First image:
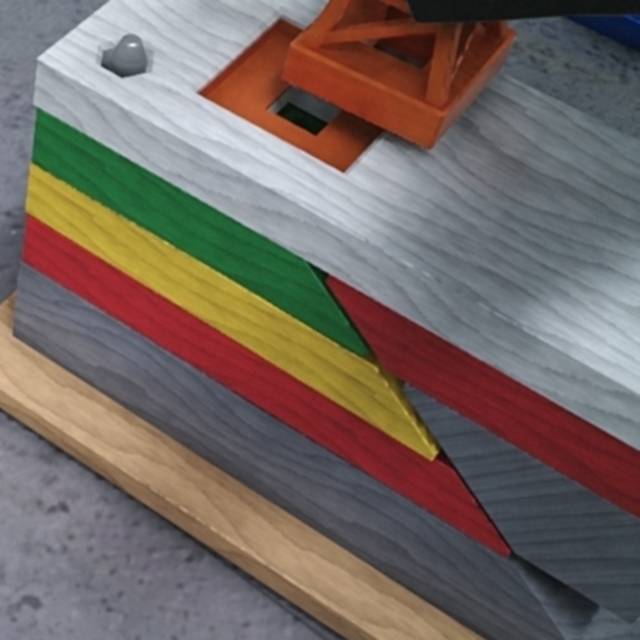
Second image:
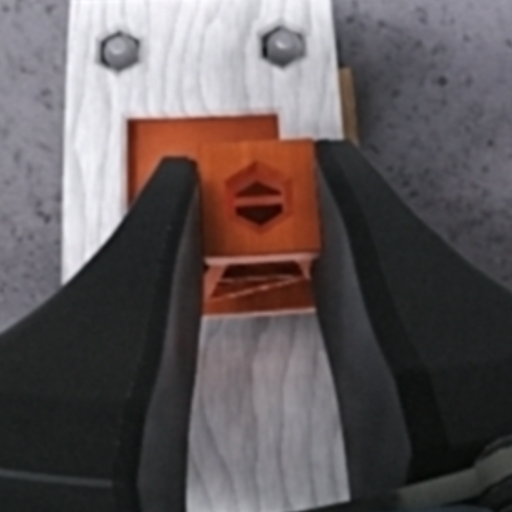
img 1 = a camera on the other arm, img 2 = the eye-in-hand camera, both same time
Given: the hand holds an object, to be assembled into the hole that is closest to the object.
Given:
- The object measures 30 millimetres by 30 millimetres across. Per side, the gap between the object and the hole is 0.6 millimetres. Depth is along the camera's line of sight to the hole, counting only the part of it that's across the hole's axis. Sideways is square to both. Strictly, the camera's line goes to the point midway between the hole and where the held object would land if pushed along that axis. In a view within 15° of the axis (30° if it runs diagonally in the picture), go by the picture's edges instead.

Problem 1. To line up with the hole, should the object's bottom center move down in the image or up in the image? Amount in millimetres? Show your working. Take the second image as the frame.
Bottom at (257, 237), hole at (204, 189)
Gap along the axis ≈ 2.0 mm
Pushed straight in, it lands at (257, 239)
Its miss has a component of 48.5 px down in the image
Scale that way ≈ 5.01 px/mm
Offset = 48.5 / 5.01 = 9.7 mm
Answer: Up, 9.7 mm
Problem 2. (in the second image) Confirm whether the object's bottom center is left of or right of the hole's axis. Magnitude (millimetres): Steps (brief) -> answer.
Bottom at (257, 237), hole at (204, 189)
Gap along the axis ≈ 2.0 mm
Pushed straight in, it lands at (257, 239)
Its miss has a component of 54.3 px right
Scale that way ≈ 5.18 px/mm
Offset = 54.3 / 5.18 = 10.5 mm
Answer: Right, 10.5 mm
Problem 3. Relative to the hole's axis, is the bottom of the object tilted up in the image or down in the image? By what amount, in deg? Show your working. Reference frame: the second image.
Bottom at (257, 237)
30 mm back along its center line: (258, 210)
If it were straight, that would be at (259, 216)
The difference has a component of 5.8 px up in the image
At about 6.27 px/mm, that's 5.8 / 6.27 = 0.9 mm
Its upper end leans asin(0.9 / 30) = 2° that way, so its bottom points down in the image
Answer: Down, 2 deg
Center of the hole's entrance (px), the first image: (312, 85)
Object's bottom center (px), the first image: (391, 75)
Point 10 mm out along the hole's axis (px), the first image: (328, 39)
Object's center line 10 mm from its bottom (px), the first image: (408, 27)
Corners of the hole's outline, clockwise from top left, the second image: (122, 113), (281, 109), (291, 266), (123, 271)
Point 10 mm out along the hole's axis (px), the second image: (201, 180)
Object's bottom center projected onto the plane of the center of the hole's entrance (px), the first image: (388, 84)
